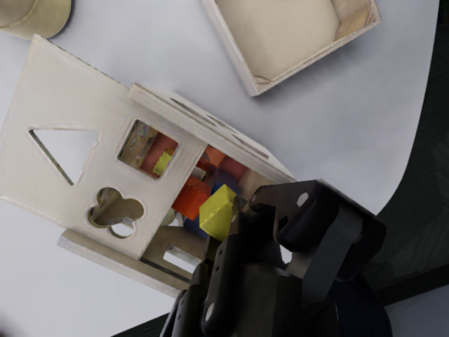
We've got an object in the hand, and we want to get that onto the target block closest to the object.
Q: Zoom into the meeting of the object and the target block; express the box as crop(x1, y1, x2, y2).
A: crop(150, 130, 280, 260)
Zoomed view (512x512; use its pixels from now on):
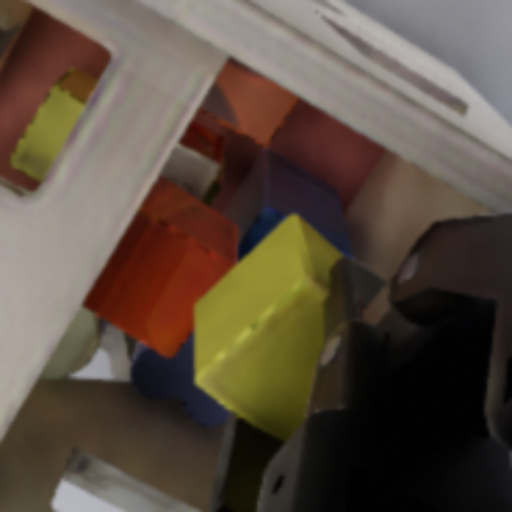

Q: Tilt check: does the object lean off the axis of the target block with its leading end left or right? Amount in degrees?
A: 4 degrees left

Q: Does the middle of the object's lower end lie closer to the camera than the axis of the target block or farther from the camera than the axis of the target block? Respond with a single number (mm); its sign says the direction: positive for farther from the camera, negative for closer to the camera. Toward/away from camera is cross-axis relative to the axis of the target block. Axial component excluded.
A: -16.5

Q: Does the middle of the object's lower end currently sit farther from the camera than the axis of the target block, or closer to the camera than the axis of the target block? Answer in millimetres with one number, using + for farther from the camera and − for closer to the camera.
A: -16.5

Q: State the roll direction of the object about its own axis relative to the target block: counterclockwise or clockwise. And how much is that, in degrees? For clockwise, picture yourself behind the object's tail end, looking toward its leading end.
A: 13 degrees clockwise

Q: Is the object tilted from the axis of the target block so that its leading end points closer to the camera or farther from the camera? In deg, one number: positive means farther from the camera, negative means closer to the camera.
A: -4

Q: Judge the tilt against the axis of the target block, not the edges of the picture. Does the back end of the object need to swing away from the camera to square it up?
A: No

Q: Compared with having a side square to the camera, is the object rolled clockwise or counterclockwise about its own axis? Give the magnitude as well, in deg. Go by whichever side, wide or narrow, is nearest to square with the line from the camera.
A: 34 degrees counterclockwise

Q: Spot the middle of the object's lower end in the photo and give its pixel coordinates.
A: (292,301)

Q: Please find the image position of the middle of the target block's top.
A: (282,276)

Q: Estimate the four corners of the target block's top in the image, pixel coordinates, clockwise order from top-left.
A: (265,205), (358,260), (299,344), (207,292)

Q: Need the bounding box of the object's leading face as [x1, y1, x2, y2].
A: [190, 208, 391, 387]

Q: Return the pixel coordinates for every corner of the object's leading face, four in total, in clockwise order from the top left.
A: (190,306), (294,208), (391,296), (290,387)

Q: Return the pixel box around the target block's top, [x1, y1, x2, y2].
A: [207, 205, 358, 344]

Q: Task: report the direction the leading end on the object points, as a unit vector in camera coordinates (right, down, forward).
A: [-0.11, -0.34, 0.93]

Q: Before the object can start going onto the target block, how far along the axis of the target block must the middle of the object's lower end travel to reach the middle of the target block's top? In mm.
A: 49.7 mm

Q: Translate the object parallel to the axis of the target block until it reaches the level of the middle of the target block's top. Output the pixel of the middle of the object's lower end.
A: (286,218)
